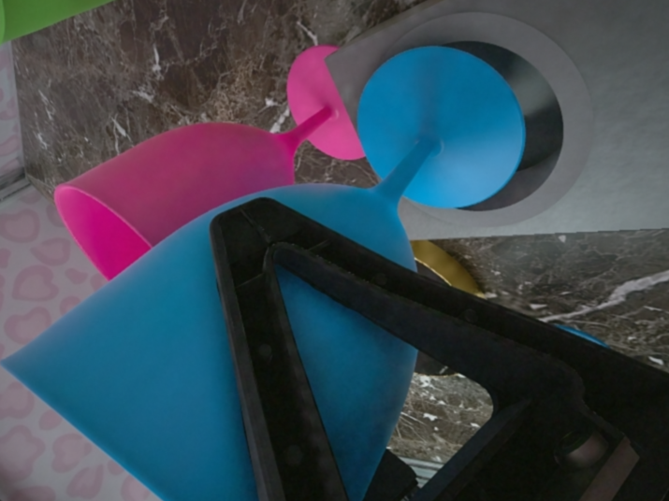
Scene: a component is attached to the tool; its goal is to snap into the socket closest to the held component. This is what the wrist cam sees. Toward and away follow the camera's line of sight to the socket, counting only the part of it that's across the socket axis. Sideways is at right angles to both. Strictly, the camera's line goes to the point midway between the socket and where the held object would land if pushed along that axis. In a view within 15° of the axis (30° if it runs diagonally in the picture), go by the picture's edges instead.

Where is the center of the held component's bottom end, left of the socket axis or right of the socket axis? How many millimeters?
10.0 mm left

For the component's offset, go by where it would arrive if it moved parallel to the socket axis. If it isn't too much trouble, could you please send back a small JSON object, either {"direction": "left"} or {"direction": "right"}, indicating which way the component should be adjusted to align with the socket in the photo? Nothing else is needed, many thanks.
{"direction": "right"}

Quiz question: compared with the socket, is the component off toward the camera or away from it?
Away from it

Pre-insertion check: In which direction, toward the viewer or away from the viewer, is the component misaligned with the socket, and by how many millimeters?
Away from the viewer, 5.1 mm

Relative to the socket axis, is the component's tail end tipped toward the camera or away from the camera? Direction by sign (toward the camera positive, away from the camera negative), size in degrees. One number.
+0.7

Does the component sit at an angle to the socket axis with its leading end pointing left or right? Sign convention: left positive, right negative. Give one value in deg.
+1.5

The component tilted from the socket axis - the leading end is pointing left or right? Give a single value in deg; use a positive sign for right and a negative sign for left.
-1.5

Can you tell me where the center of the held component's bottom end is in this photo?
[433, 135]

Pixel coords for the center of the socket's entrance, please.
[462, 136]

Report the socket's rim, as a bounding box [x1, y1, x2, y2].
[382, 41, 563, 210]

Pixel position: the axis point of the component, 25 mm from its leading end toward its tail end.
[410, 164]

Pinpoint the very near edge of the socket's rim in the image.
[528, 61]

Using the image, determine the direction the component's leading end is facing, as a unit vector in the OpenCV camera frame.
[0.53, -0.63, 0.57]

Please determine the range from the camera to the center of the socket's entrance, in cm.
20.1 cm

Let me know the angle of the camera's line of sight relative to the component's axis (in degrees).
33.6

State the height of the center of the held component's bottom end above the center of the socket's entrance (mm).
5.0

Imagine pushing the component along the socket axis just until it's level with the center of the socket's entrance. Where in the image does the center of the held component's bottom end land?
[438, 130]
